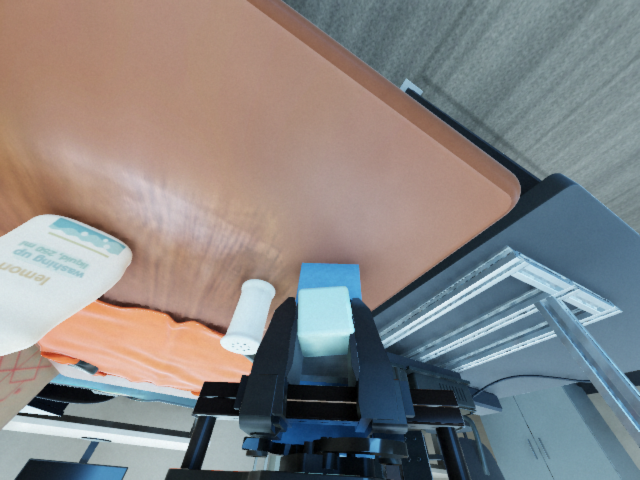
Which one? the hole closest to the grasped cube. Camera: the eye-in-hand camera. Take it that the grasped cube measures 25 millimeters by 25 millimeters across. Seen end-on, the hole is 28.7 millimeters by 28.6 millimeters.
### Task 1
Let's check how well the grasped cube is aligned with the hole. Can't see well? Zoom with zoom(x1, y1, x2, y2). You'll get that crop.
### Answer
zoom(240, 270, 380, 410)
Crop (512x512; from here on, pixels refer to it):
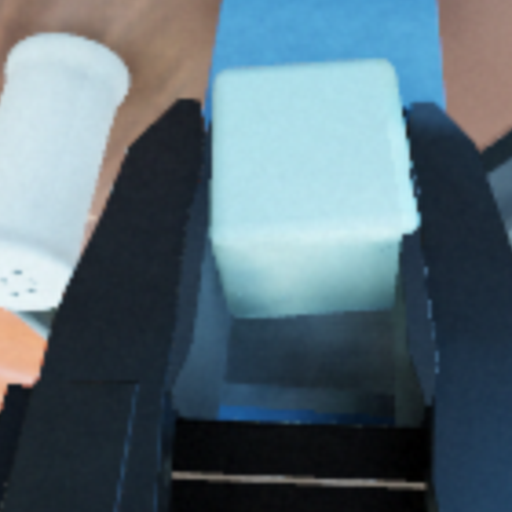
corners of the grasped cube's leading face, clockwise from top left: [230, 156], [386, 145], [410, 310], [230, 323]
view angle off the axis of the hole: 22°
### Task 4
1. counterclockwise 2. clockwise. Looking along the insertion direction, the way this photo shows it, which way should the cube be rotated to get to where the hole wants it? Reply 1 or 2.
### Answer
2
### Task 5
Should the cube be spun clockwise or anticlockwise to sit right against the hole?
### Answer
clockwise
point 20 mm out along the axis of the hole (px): [317, 217]
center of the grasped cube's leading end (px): [314, 227]
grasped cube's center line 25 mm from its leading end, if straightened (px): [311, 135]
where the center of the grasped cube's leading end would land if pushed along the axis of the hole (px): [314, 250]
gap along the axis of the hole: 7.7 mm
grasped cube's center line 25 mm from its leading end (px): [309, 139]
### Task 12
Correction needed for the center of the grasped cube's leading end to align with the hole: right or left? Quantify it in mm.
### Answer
right, 0.6 mm
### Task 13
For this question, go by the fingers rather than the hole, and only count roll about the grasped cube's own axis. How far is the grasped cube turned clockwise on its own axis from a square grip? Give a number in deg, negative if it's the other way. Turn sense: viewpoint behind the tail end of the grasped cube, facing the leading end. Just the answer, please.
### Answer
-5
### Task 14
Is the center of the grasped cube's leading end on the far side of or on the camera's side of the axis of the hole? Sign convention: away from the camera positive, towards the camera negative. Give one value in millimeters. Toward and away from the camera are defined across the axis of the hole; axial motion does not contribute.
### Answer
+4.5
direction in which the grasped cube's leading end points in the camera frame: [0.04, 0.73, 0.68]
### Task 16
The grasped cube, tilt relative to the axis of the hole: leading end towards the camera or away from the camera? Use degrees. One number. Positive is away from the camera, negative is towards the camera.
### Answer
+1
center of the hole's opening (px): [319, 281]
